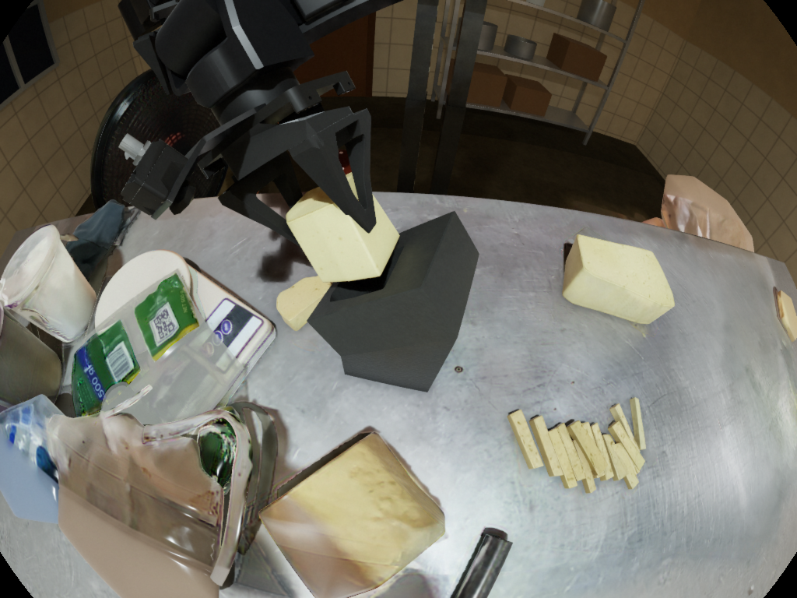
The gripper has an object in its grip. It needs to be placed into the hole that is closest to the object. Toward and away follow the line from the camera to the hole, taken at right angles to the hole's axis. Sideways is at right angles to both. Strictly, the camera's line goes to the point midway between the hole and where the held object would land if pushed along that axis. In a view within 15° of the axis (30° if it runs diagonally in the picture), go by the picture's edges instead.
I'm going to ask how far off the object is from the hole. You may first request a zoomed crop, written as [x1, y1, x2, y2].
[250, 150, 440, 340]
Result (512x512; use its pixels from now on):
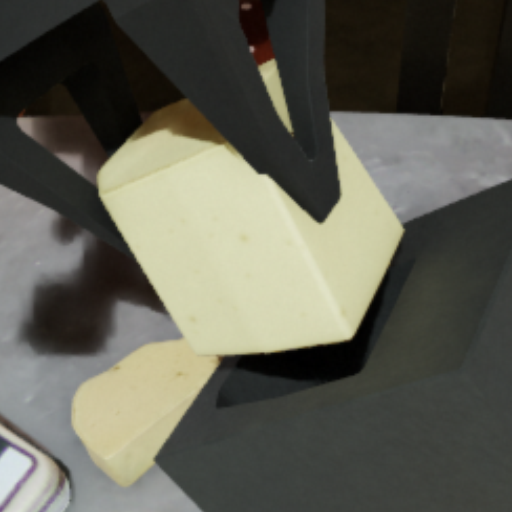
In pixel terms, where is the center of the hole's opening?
[307, 340]
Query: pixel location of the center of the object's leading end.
[293, 300]
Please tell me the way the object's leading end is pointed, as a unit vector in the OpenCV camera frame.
[0.42, 0.72, 0.55]
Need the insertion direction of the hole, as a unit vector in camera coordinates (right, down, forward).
[0.54, 0.71, 0.45]
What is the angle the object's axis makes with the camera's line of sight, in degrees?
65.7
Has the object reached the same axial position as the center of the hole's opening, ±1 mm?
no
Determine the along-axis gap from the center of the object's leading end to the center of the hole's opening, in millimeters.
9.5
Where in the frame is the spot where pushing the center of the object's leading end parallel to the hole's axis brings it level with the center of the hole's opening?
[312, 325]
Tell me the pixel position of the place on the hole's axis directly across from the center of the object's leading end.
[287, 314]
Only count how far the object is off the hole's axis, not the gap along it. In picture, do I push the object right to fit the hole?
No
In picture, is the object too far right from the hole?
Yes
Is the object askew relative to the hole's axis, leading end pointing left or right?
left
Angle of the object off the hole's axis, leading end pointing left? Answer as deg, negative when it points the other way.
5.9
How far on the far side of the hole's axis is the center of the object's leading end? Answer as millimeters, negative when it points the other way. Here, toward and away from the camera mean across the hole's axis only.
7.4
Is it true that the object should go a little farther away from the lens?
No
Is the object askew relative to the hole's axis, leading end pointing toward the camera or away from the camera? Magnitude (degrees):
7.1° away
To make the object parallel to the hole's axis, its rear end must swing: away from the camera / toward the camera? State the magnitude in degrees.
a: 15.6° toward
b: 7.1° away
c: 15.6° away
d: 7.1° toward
b
